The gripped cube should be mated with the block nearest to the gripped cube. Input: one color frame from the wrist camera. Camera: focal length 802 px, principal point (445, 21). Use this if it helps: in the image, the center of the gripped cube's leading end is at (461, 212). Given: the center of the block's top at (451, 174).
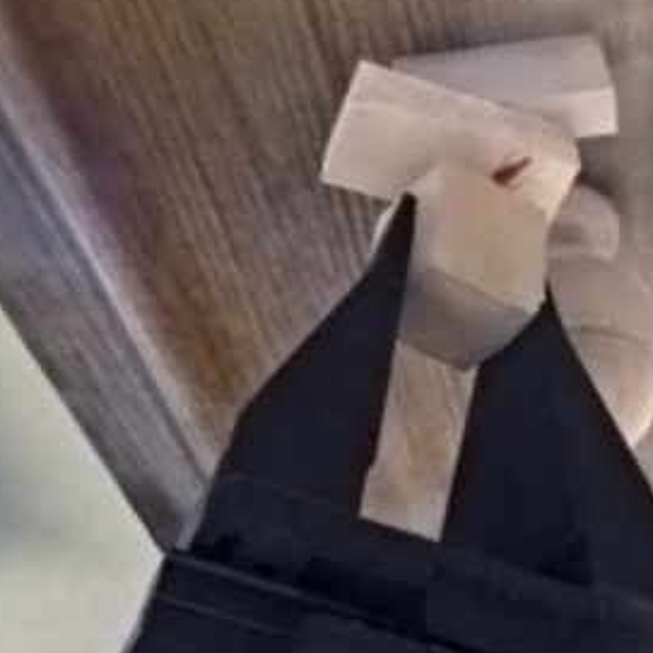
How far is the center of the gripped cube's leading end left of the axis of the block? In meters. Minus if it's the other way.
-0.002
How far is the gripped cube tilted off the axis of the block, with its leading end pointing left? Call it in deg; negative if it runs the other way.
-7
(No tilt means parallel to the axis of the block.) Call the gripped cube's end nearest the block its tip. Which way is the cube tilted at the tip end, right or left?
Right
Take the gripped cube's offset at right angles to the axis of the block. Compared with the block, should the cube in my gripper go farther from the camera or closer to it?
It should go closer to the camera.
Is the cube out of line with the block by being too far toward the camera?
No
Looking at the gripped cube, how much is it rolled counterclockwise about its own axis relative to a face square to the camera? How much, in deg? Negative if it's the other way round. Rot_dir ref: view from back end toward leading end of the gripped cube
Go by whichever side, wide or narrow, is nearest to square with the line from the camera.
-28
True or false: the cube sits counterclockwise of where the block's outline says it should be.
False.
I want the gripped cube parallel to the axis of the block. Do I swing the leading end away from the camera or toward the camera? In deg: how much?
Away, 6°
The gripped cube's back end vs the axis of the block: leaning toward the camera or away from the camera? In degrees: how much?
Away, 6°
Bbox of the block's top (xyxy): [318, 92, 586, 247]
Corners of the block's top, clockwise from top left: (354, 92), (586, 166), (538, 247), (318, 182)
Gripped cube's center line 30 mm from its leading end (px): (445, 319)
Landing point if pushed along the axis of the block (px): (460, 189)
